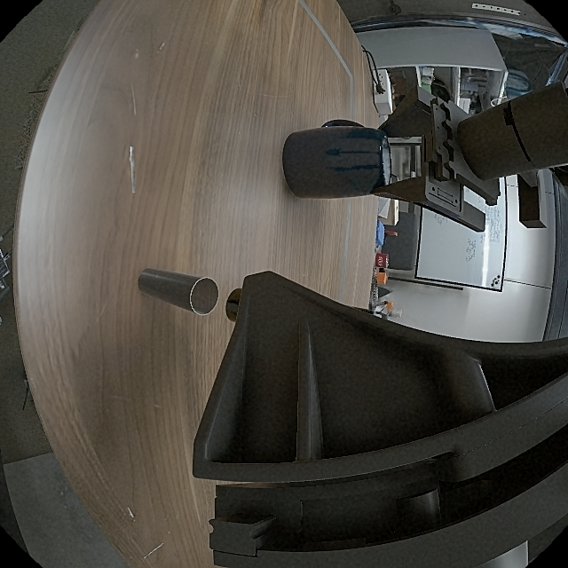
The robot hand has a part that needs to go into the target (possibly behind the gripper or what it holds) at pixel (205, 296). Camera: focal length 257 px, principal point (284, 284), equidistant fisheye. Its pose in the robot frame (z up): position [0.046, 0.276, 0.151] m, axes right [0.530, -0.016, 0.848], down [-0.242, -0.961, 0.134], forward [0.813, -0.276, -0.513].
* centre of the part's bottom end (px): (236, 304)
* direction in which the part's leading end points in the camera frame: [-0.87, -0.15, 0.46]
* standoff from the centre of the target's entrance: 17.1 mm
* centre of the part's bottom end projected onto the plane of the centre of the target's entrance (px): (211, 298)
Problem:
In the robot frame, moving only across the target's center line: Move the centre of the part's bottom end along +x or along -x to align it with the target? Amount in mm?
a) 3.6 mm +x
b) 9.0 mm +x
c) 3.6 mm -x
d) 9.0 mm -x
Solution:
c
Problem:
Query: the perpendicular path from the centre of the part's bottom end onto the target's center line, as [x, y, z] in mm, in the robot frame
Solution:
[-3.6, 2.1, 0.0]
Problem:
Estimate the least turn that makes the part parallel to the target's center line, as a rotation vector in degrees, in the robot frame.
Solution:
[-2, -3, 0]
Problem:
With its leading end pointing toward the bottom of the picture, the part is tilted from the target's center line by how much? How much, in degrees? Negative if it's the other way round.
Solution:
0
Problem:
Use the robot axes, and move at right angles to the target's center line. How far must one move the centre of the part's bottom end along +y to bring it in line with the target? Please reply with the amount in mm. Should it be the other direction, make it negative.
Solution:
2.1
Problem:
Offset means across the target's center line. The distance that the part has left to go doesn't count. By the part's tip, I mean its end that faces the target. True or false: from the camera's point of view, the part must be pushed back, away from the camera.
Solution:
False
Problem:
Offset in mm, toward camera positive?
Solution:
-4.2 mm
